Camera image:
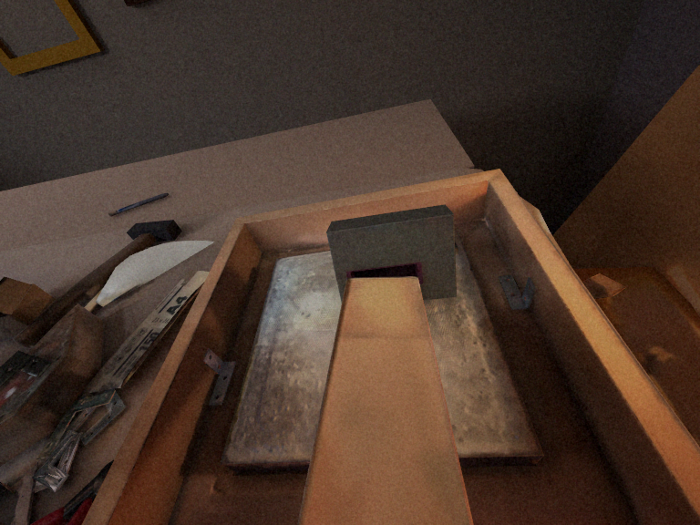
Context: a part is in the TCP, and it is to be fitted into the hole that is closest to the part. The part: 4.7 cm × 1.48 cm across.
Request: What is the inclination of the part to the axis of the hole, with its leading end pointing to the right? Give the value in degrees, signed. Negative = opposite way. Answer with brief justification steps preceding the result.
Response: Leading end at x=382, y=286
50 mm back along its center line: x=383, y=332
If it were straight, that would be at x=383, y=332
The difference has a component of 0.4 px to the left
At about 1.93 px/mm, that's 0.4 / 1.93 = 0.2 mm
Its rear end leans asin(0.2 / 50) = 0° that way
So: 0

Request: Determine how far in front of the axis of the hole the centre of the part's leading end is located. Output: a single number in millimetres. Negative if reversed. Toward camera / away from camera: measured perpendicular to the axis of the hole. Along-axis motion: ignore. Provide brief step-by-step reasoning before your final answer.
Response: Leading end at x=382, y=286, hole at x=384, y=277
Gap along the axis ≈ 15.4 mm
Pushed straight in, it lands at x=381, y=275
Its miss has a component of 2.0 px toward the viewer
Scale that way ≈ 1.24 px/mm
Offset = 2.0 / 1.24 = 1.6 mm
So: 1.6

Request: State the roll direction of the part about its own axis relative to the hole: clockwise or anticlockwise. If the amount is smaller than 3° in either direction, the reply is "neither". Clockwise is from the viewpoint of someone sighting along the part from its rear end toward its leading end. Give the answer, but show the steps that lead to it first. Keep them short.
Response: Across its leading end, its midline runs from x=347, y=286 to x=417, y=285
Matched to the hole, that would run from x=347, y=289 to x=417, y=282
So it's rolled about 6° clockwise
So: Clockwise

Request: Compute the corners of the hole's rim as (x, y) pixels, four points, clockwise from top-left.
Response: x=350, y=272, x=417, y=263, x=418, y=283, x=353, y=290

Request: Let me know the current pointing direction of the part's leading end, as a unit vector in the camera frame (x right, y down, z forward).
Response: [0.08, -0.41, 0.91]

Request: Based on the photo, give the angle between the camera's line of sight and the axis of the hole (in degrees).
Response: 27

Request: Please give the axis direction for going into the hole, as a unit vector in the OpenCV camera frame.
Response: [0.08, -0.41, 0.91]

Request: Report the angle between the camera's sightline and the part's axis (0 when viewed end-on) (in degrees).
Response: 29
